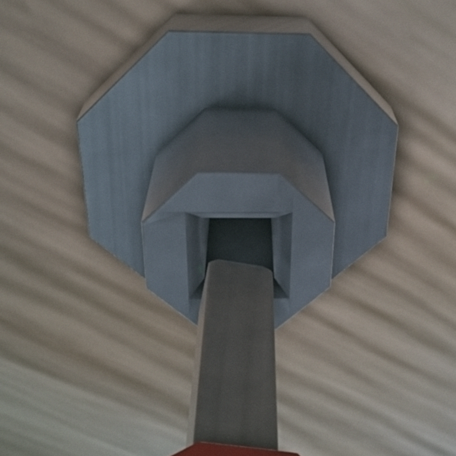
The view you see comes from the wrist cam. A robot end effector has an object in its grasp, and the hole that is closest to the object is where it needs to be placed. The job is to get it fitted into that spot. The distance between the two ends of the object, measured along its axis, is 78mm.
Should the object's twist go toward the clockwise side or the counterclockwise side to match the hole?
counterclockwise

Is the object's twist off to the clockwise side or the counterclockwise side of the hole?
clockwise
